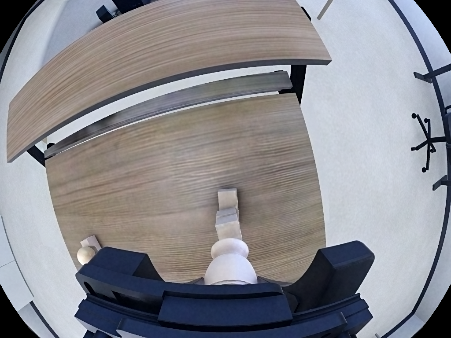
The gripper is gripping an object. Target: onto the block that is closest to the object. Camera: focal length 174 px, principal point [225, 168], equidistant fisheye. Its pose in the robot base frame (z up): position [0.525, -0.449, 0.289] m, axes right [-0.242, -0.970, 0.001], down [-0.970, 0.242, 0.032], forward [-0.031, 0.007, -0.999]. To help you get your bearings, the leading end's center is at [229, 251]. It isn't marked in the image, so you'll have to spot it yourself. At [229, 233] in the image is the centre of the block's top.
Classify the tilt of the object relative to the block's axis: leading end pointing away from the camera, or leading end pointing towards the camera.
Towards
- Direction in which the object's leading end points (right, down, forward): [0.00, -0.29, 0.96]
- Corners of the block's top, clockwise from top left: [214, 225], [237, 220], [242, 241], [220, 246]

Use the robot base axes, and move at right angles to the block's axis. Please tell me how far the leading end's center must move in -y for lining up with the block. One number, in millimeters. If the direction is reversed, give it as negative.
1.6

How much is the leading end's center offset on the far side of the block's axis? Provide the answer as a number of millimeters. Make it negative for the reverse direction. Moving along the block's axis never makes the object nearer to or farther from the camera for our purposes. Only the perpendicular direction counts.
7.4

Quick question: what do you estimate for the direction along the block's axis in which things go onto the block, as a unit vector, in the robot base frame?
[0.00, 0.00, -1.00]
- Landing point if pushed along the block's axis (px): [229, 238]
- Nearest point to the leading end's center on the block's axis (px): [229, 245]
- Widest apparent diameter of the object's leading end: 37 px
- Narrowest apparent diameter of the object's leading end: 26 px

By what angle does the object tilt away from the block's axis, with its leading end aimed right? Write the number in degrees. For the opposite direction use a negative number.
1
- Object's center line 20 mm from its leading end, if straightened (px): [230, 261]

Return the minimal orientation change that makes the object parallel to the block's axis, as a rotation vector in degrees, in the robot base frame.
[4, 14, 0]
